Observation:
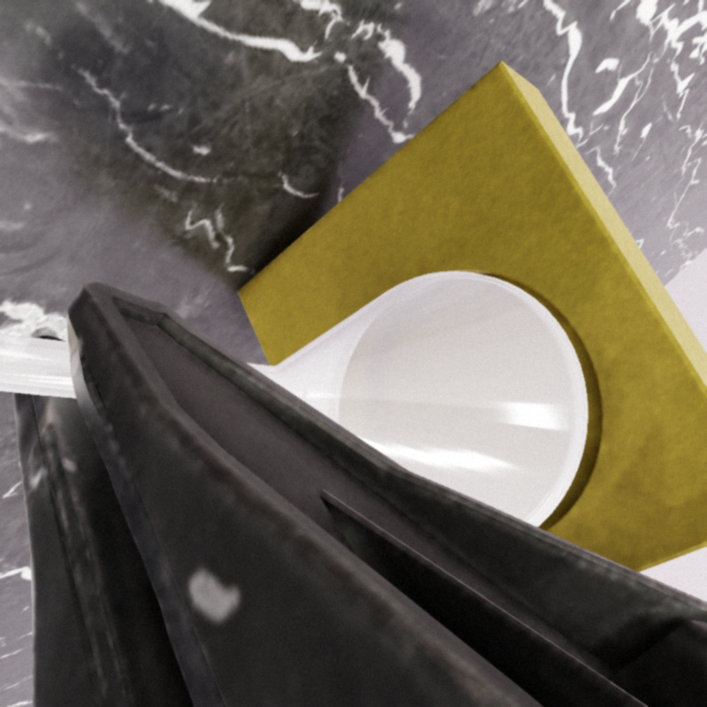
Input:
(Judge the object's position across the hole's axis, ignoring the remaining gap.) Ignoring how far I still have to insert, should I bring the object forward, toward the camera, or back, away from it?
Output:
I should bring it forward.
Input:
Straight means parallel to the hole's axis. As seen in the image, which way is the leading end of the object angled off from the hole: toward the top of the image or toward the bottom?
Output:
bottom
